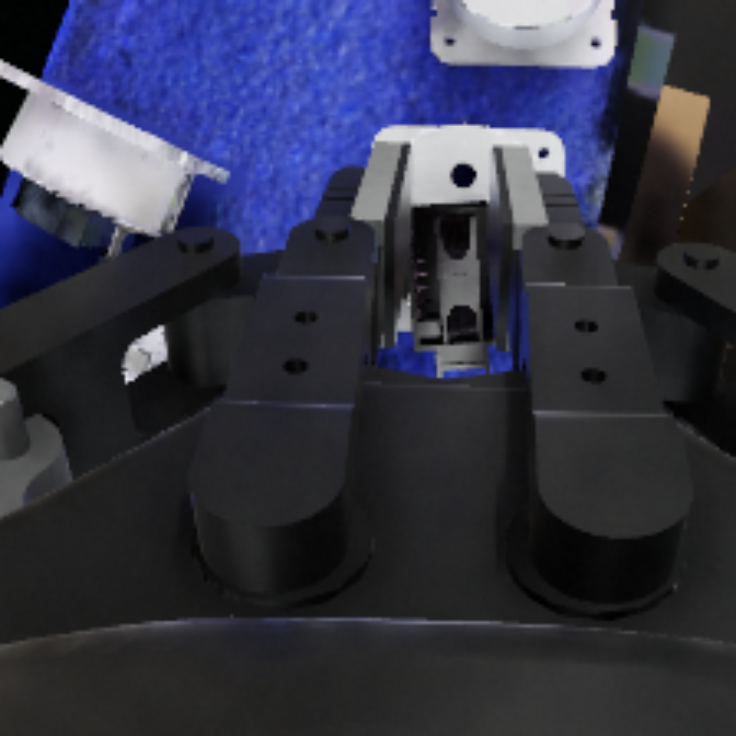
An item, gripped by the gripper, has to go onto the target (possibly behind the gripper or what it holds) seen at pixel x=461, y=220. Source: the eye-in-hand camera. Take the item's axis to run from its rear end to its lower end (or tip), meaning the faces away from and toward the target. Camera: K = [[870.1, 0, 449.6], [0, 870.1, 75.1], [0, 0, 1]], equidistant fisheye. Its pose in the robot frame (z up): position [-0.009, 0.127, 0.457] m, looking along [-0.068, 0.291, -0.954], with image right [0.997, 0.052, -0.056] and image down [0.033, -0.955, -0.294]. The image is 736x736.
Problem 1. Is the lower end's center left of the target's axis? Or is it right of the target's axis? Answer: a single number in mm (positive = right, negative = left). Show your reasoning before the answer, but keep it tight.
Lower end at x=454, y=278, target at x=461, y=220
Gap along the axis ≈ 6.3 mm
Pushed straight on, it lands at x=456, y=280
Its miss has a component of 5.1 px left
Scale that way ≈ 4.82 px/mm
Offset = 5.1 / 4.82 = 1.1 mm
So: -1.1
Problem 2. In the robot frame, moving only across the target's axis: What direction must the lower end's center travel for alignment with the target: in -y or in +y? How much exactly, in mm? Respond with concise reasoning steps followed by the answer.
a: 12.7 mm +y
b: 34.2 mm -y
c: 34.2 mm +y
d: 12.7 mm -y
Move right ≈ 1.1 mm, along [1.00, 0.05, 0.00]
Move down in the image ≈ -12.6 mm, along [0.05, -1.00, 0.00]
y: 1.1 × 0.05 + -12.6 × -1.0 = 12.7 mm
So: a
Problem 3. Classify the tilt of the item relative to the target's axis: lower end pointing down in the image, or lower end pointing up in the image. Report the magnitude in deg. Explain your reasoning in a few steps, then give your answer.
Lower end at x=454, y=278
10 mm back along its center line: x=454, y=292
If it were straight, that would be at x=452, y=275
The difference has a component of 17.1 px down in the image
At about 5.27 px/mm, that's 17.1 / 5.27 = 3.2 mm
Its rear end leans asin(3.2 / 10) = 19° that way, so its lower end points up in the image
So: Up, 19°
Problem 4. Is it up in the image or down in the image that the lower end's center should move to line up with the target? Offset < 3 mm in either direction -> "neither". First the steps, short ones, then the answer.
Lower end at x=454, y=278, target at x=461, y=220
Gap along the axis ≈ 6.3 mm
Pushed straight on, it lands at x=456, y=280
Its miss has a component of 60.2 px down in the image
Scale that way ≈ 4.77 px/mm
Offset = 60.2 / 4.77 = 12.6 mm
So: Up
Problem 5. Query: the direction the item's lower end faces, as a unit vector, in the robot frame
[-0.06, 0.32, -0.95]
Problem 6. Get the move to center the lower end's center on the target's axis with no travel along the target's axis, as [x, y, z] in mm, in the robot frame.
[0.4, 12.7, 0.0]
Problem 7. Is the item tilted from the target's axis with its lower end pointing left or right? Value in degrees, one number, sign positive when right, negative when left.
-2
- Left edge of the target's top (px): x=362, y=220
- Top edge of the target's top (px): x=461, y=123
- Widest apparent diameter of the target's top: 199 px
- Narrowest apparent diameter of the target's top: 193 px
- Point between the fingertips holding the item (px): x=449, y=207
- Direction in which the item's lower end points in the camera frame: [0.01, -0.03, 1.00]
